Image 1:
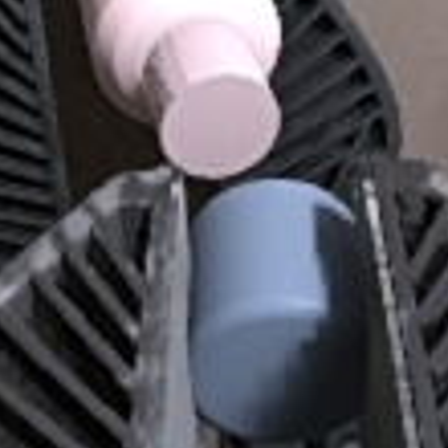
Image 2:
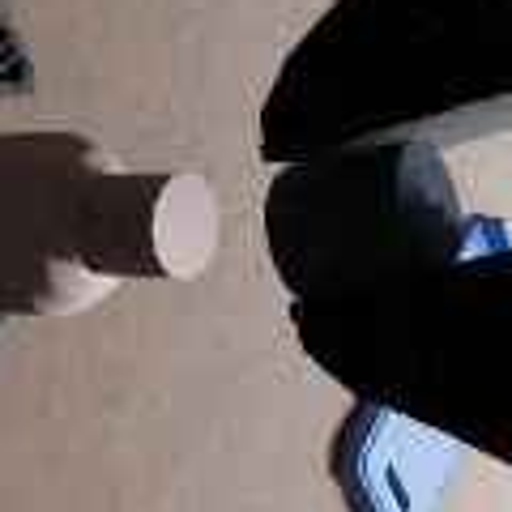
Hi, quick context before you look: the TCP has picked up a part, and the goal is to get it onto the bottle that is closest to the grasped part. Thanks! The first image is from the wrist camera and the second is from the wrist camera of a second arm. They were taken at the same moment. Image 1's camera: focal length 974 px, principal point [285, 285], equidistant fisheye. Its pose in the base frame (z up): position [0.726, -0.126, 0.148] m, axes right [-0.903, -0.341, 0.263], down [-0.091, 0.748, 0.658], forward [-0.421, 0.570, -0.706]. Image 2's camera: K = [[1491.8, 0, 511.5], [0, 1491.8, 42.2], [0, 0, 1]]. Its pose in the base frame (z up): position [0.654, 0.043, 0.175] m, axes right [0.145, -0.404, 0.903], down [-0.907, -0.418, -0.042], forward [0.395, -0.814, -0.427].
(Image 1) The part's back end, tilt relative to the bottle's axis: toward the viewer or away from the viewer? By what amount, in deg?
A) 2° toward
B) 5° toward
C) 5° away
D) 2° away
B
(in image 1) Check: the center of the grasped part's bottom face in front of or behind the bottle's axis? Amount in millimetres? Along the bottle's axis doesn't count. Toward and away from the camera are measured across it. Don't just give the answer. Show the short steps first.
Image 1: leading end at [273, 249], bottle at [221, 128]
Image 2: leading end at [303, 236], bottle at [186, 225]
Let g be the gap along the axis, d the offset away from image 1's camera, and s the offset to the right in image 1
s ≈ 0.4 mm
In image 1 it looks 10.9 mm out along the axis: 0.58 g + 0.82 d = 10.9
In image 2 it looks 11.8 mm out along the axis: 0.79 g - 0.58 d + 0.19 s = 11.8
Solving: g = 16.2 mm, d = 1.8 mm
Answer: Behind, 1.8 mm
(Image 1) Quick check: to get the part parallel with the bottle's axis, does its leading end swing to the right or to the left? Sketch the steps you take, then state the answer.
Leading end at [273, 249]
10 mm back along its center line: [278, 333]
If it were straight, that would be at [307, 332]
The difference has a component of 27.3 px to the left
At about 13.27 px/mm, that's 27.3 / 13.27 = 2.1 mm
Its back end leans asin(2.1 / 10) = 12° that way, so its leading end points to the right
Answer: Left
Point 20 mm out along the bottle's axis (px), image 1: [275, 264]
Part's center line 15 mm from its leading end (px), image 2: [430, 204]
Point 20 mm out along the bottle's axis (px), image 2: [344, 227]
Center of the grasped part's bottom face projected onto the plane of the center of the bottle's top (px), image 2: [176, 234]
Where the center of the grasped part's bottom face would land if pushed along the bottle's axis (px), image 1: [230, 142]
